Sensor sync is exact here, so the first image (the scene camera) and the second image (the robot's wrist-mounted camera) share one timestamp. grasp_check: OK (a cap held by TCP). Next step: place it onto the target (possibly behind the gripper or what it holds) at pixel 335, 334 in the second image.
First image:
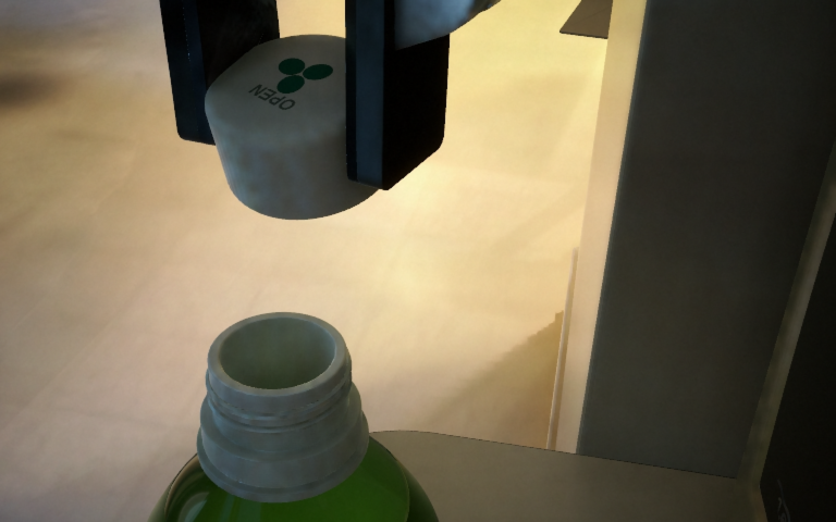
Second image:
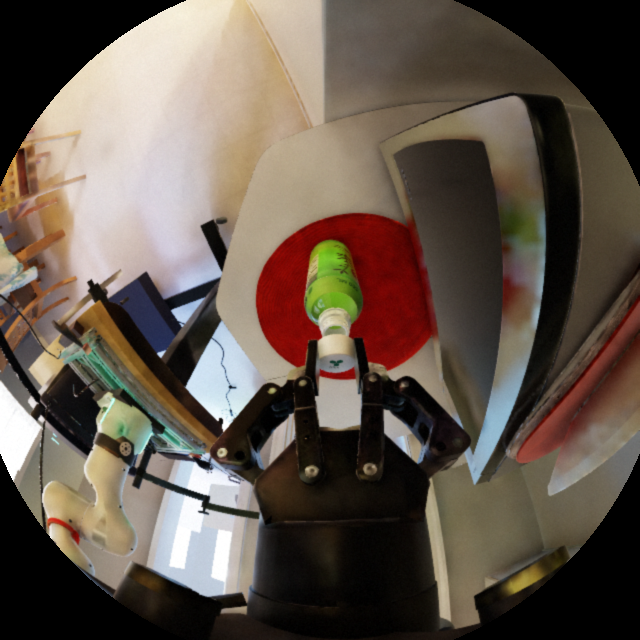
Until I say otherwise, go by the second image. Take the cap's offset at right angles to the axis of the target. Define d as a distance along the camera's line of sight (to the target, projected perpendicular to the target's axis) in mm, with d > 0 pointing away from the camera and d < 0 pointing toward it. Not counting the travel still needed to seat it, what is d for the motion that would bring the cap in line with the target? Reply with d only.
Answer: 14.7

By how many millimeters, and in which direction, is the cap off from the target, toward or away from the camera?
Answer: 14.7 mm toward the camera

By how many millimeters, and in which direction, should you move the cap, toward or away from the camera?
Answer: 14.7 mm away from the camera

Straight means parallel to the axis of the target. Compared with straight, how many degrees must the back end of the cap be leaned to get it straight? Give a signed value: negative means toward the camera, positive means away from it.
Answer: -15.4°
